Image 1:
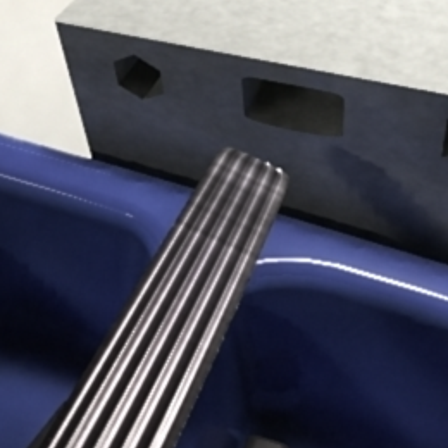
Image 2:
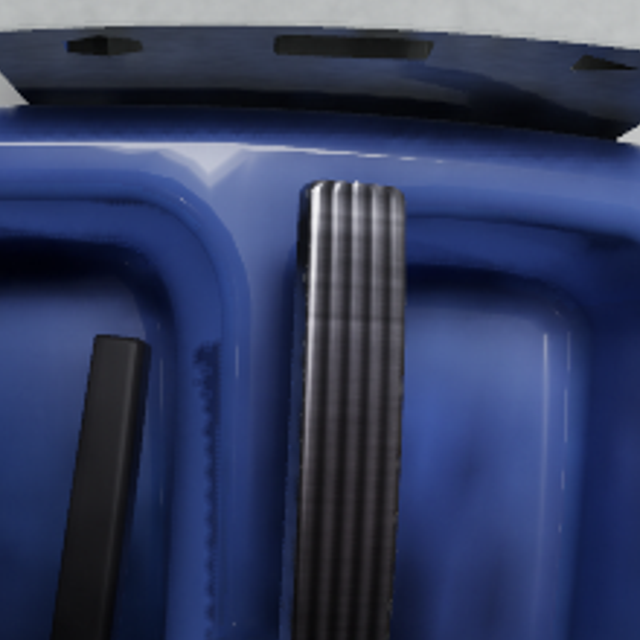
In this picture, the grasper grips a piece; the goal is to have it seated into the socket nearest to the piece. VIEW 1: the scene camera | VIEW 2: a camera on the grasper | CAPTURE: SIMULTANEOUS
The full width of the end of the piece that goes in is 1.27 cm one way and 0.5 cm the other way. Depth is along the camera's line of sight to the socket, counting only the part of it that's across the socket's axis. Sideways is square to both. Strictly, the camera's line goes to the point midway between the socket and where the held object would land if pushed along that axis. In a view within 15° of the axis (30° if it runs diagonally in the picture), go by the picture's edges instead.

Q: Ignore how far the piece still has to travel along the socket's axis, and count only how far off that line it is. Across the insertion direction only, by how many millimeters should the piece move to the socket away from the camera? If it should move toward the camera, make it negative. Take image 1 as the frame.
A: +2 mm
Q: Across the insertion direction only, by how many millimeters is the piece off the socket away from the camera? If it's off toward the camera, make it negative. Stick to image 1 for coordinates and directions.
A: -2 mm
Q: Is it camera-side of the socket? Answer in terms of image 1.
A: Yes.
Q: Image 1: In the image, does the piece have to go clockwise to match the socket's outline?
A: No.
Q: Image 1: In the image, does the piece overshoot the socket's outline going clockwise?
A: Yes.
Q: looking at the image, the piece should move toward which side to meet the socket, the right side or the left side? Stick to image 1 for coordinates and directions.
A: the right side
